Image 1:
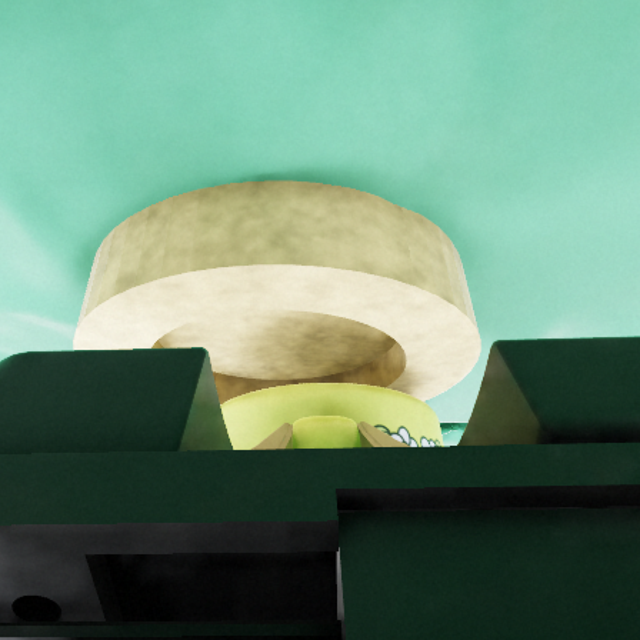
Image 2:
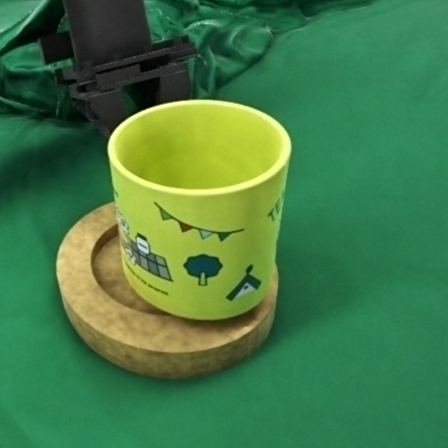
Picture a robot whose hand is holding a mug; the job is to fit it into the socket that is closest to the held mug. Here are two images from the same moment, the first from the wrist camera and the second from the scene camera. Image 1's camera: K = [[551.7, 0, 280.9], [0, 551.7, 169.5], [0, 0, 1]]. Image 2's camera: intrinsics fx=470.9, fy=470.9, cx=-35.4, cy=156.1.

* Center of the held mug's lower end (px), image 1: [320, 422]
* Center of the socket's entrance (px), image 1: [277, 368]
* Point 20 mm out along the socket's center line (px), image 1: [276, 428]
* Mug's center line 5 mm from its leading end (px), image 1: [321, 436]
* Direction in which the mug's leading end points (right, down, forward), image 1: [0.00, -0.75, 0.66]
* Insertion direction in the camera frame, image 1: [0.00, -0.76, 0.65]
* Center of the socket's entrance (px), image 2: [157, 259]
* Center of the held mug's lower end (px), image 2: [192, 265]
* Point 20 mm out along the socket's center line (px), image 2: [156, 239]
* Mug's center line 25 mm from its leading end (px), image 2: [192, 237]
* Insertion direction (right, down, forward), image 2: [0.26, 0.81, 0.53]
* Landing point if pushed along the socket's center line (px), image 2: [193, 278]
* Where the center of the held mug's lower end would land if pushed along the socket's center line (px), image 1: [319, 388]

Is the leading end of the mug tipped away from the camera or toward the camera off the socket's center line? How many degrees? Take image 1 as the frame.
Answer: 0°

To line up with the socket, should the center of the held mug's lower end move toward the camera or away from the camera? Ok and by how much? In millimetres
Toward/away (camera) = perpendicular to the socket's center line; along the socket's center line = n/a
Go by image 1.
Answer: 21 mm toward

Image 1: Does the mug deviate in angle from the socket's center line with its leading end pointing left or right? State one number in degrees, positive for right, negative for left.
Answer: 0

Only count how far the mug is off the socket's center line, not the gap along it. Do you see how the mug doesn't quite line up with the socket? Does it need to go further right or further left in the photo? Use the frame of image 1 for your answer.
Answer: It needs to go further left.

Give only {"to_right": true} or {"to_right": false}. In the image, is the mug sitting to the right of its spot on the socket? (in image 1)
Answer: {"to_right": true}

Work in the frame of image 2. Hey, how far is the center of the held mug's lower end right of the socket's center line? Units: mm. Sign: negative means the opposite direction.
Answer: 21

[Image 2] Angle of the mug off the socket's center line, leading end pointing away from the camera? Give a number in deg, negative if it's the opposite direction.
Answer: -1
